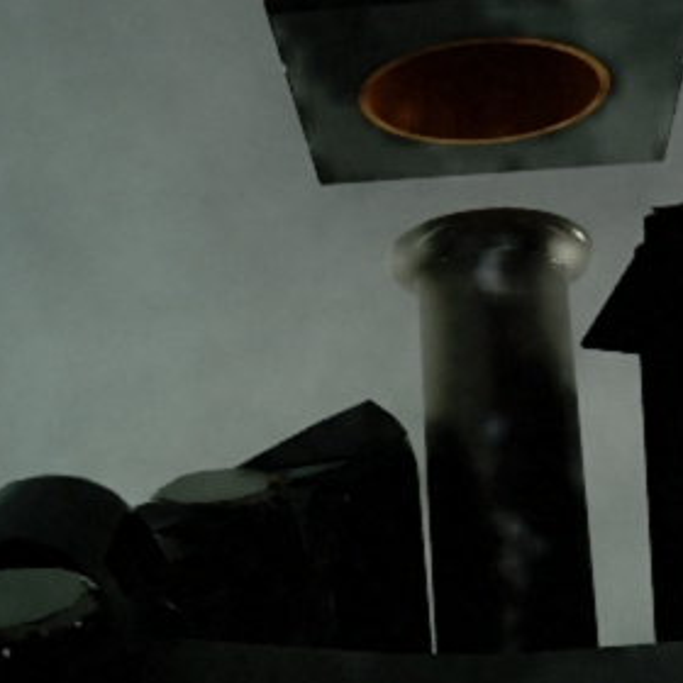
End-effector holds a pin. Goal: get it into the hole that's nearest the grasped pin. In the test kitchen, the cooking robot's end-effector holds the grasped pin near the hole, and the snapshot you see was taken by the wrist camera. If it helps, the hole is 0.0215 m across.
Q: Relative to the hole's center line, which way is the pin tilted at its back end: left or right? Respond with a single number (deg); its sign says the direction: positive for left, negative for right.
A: 0
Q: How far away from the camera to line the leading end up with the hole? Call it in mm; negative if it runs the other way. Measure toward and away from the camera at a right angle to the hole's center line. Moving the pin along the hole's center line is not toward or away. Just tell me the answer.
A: -2
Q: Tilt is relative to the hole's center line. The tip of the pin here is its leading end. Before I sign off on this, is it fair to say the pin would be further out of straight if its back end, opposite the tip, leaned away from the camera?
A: No
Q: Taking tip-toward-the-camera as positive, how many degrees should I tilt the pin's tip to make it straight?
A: 4 degrees
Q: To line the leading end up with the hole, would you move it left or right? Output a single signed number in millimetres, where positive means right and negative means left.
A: 0
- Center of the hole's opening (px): (483,94)
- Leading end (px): (489,246)
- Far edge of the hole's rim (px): (486,139)
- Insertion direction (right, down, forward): [-0.04, -0.96, 0.27]
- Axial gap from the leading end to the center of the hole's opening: 14 mm
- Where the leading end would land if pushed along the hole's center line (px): (480,102)
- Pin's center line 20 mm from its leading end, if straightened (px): (502,459)
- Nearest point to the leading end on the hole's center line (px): (492,239)
